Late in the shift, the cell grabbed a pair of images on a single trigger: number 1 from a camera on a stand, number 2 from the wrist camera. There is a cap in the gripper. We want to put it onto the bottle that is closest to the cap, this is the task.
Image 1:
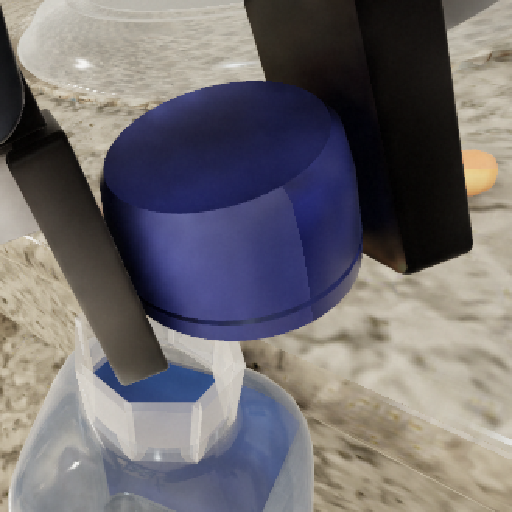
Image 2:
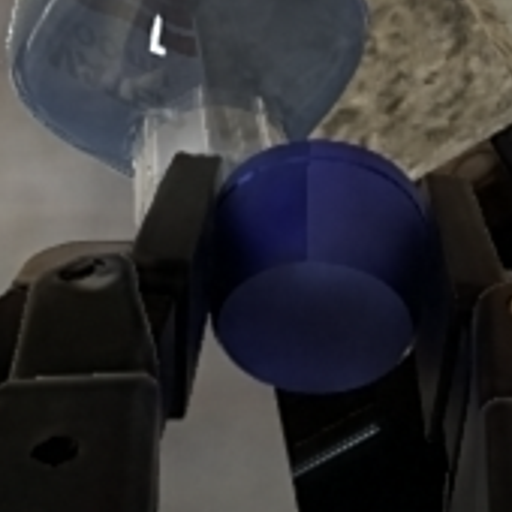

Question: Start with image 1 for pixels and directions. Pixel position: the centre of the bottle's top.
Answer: (152, 338)
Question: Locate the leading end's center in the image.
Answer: (226, 254)
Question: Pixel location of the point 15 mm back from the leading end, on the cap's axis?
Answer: (211, 181)
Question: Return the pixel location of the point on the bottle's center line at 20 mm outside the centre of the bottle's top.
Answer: (148, 248)
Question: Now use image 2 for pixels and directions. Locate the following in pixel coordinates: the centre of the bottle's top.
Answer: (221, 213)
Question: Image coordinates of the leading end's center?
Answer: (320, 221)
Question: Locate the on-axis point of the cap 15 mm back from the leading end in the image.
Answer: (316, 295)
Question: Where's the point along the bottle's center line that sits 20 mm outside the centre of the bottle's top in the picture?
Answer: (234, 309)
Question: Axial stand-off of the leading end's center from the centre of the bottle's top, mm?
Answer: 9.0 mm
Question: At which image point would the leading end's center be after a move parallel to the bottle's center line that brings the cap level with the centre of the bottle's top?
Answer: (309, 182)
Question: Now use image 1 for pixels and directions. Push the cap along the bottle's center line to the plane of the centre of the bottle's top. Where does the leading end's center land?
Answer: (222, 292)
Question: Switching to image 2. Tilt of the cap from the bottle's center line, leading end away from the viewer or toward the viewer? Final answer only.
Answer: away
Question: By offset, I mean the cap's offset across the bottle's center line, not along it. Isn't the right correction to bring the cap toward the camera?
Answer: No
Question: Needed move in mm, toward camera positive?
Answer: -2.6 mm
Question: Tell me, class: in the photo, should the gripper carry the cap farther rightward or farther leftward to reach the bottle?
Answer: It should carry it farther leftward.
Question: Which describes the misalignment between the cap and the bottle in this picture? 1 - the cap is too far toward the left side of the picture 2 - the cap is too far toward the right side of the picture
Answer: 2
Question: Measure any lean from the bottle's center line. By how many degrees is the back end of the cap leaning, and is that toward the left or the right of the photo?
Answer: 12.1°, toward the left.
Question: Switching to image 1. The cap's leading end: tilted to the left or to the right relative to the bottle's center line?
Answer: right
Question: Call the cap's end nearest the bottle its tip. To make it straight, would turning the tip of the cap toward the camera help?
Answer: Yes
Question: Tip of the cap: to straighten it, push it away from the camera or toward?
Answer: Toward
